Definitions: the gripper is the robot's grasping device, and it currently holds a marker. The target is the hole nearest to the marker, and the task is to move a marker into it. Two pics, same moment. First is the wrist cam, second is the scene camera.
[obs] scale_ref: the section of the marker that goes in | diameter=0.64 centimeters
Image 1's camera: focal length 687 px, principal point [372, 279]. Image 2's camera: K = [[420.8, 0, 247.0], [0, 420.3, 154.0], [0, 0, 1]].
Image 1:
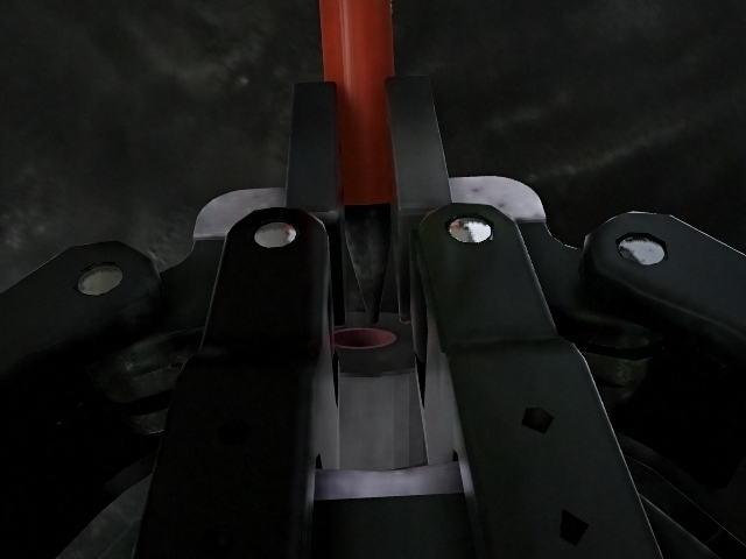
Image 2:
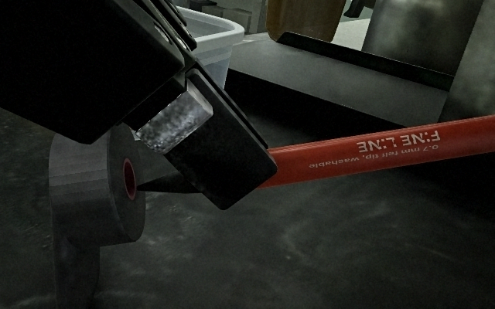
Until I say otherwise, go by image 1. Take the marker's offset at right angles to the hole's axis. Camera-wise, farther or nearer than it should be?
Farther
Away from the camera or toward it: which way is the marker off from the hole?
away
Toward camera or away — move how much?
2.3 mm toward the camera.
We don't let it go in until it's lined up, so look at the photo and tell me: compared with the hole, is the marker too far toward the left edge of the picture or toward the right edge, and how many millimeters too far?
Toward the right edge, 2.6 mm
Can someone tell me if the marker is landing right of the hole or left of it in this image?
It's landing right of it.
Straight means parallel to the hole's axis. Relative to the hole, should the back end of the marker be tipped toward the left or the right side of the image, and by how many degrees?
Toward the right side, 3 degrees
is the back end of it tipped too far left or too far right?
left
